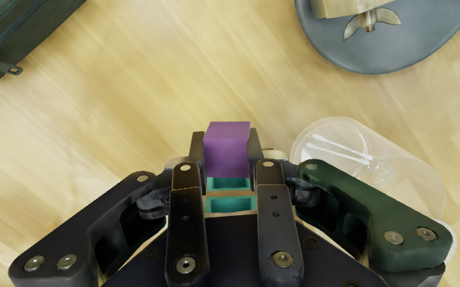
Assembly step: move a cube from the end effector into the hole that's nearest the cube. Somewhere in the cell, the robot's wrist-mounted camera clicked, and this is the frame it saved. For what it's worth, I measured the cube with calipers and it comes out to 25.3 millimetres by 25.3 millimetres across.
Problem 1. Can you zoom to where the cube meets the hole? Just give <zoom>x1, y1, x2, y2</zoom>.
<zoom>150, 110, 310, 270</zoom>
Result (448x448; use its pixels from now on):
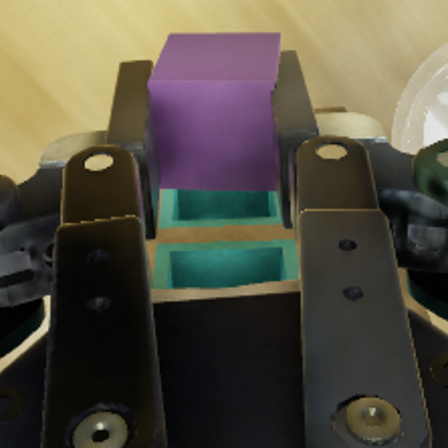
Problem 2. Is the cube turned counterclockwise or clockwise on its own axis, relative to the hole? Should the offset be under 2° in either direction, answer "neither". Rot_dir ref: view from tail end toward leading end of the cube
Clockwise
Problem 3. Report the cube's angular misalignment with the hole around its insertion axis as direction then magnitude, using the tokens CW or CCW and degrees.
CW 8
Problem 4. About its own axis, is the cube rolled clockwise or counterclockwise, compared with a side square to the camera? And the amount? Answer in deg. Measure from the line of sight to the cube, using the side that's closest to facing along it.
8° clockwise
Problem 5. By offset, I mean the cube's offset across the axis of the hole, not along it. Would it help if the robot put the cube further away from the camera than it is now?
No
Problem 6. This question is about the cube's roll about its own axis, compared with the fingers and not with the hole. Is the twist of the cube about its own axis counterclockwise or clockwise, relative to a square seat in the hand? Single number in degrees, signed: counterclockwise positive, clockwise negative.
-9
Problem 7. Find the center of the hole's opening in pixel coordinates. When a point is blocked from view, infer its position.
[227, 283]
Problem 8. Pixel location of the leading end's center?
[223, 159]
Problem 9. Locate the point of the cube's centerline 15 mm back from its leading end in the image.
[220, 100]
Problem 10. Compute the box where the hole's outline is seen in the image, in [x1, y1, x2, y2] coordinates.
[163, 247, 293, 325]
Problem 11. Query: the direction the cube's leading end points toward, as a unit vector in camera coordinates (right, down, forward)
[0.05, 0.89, 0.45]
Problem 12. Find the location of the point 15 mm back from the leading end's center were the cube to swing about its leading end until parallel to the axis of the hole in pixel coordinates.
[221, 98]
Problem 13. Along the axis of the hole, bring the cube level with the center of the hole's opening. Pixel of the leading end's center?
[227, 272]
